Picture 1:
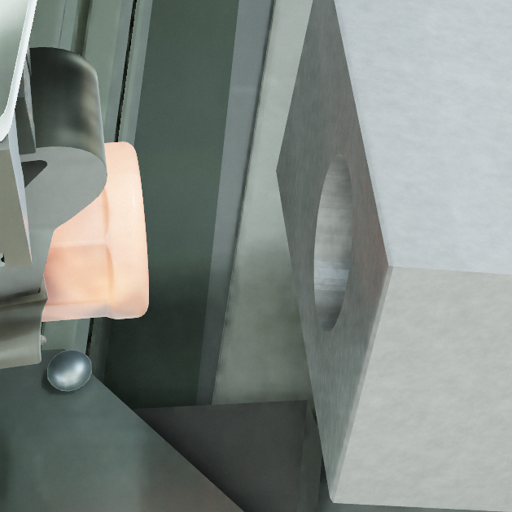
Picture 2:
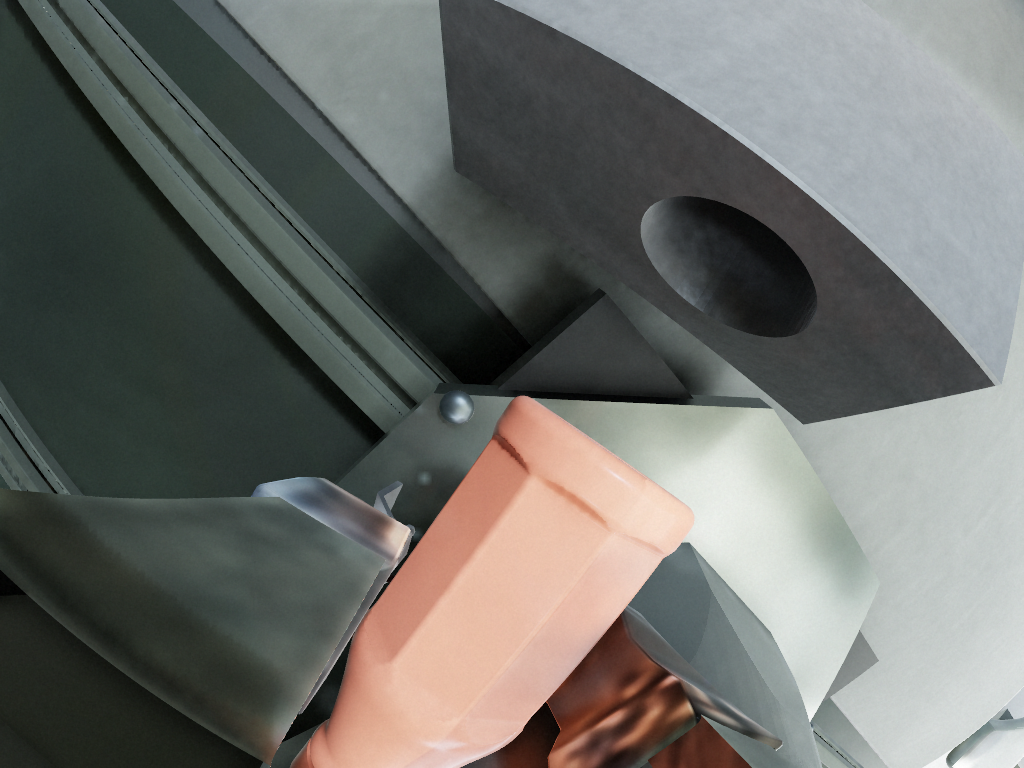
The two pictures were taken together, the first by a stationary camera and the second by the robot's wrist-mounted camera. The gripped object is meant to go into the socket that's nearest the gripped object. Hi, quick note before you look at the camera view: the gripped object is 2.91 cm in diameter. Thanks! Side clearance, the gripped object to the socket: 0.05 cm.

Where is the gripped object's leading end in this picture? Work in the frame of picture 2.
x=610, y=452
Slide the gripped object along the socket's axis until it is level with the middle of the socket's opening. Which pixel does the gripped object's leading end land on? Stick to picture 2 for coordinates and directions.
x=725, y=272
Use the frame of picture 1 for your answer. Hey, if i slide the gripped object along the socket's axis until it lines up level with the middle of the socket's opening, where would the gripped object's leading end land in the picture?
x=332, y=242
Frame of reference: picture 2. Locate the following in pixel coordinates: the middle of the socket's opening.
x=725, y=272
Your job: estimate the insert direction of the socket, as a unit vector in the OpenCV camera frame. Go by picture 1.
[0.97, 0.07, 0.23]
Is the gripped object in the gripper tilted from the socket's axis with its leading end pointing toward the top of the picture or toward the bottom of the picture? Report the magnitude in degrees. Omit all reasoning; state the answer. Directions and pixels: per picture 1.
9° up
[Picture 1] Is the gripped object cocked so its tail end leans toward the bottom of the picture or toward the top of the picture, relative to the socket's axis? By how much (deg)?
9° down
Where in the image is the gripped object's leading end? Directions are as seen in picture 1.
x=141, y=228
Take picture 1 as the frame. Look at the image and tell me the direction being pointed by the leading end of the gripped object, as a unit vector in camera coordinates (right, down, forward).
[0.99, -0.08, 0.15]
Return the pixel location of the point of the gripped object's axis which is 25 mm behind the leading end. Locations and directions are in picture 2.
x=502, y=599
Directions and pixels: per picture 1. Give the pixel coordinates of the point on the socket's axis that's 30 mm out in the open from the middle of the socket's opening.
x=154, y=230
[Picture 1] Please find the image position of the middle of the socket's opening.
x=332, y=243
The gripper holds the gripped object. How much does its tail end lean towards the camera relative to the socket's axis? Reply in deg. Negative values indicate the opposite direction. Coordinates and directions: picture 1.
-5
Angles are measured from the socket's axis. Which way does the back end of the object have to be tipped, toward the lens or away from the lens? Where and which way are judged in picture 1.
Toward the lens
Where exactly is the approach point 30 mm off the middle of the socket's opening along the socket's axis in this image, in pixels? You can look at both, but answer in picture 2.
x=619, y=438
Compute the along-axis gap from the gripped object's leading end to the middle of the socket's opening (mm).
32
